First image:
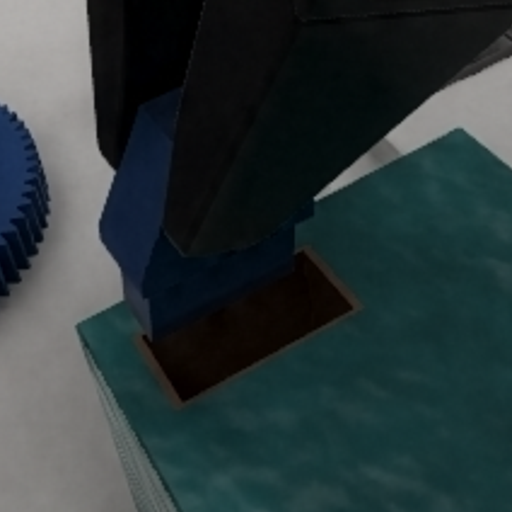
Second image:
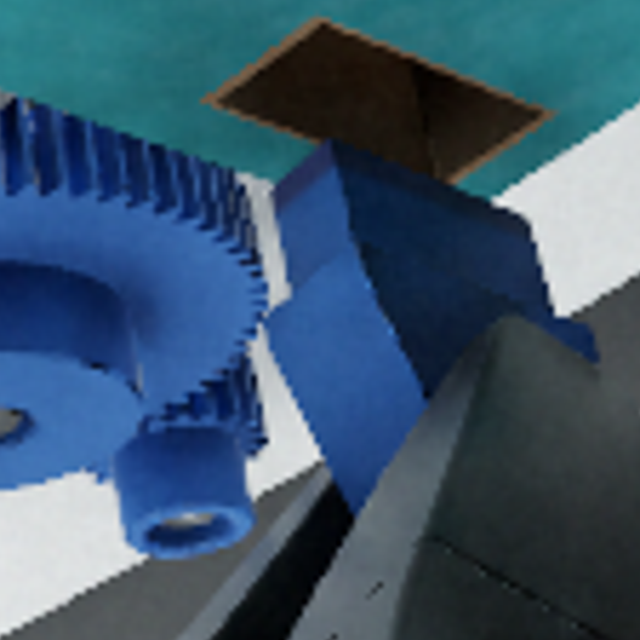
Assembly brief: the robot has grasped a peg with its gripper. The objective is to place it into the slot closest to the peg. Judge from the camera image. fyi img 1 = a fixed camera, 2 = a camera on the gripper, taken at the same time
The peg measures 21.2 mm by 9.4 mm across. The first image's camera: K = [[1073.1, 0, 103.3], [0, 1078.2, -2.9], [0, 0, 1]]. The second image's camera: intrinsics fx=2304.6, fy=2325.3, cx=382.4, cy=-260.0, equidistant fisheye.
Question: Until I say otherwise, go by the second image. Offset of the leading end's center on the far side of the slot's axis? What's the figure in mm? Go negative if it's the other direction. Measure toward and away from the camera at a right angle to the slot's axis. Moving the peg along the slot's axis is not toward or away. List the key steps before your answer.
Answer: The second image: leading end at (402, 204), slot at (384, 108)
The first image: leading end at (209, 286), slot at (246, 322)
Let g be the gap along the axis, d the offset away from the second image's camera, and s the offset to the right in the second image
s ≈ -0.4 mm
In the second image it looks 6.5 mm out along the axis: 0.86 g + 0.52 d = 6.5
In the first image it looks -3.3 mm across the axis (right is positive): -0.96 d - 0.27 s = -3.3
Solving: g = 5.4 mm, d = 3.6 mm
Answer: 3.6
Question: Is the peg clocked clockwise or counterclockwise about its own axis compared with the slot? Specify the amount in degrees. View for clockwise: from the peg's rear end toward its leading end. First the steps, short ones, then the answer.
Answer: Across its leading end, its midline runs from (371, 230) to (433, 178)
Matched to the slot, that would run from (369, 229) to (435, 178)
So it's rolled about 3° counterclockwise
Answer: Counterclockwise, 3°
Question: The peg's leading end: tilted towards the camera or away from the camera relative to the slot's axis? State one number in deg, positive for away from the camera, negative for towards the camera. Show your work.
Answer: If it were straight, the peg would be seen about 61° from end-on
It's seen about 54° from end-on
Its rear end leans 61 - 54 = 7° towards the camera, so its leading end points away from the camera
Answer: 7
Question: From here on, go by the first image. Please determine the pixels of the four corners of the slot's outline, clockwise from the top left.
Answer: (140, 335), (303, 250), (354, 308), (182, 403)
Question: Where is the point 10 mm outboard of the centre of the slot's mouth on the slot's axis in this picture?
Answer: (234, 263)
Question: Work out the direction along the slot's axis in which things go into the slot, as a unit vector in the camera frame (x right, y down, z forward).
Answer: [0.20, 0.80, 0.56]
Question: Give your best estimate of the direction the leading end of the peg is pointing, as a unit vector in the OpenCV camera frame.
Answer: [0.08, 0.80, 0.59]
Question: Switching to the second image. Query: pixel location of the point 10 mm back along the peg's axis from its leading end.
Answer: (430, 326)
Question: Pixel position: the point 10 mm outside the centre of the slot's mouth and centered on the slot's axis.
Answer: (415, 236)
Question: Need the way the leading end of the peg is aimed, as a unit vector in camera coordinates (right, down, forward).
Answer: [-0.18, -0.66, 0.73]
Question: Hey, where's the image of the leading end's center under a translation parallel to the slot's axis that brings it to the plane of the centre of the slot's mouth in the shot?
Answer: (385, 135)
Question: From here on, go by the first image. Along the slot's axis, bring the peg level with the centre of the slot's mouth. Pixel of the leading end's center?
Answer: (216, 318)
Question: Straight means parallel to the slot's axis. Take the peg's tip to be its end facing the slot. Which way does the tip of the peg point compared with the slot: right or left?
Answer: Left
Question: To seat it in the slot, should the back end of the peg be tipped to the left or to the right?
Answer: left
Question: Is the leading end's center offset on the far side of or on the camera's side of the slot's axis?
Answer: Far side
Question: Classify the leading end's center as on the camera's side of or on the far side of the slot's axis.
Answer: Far side
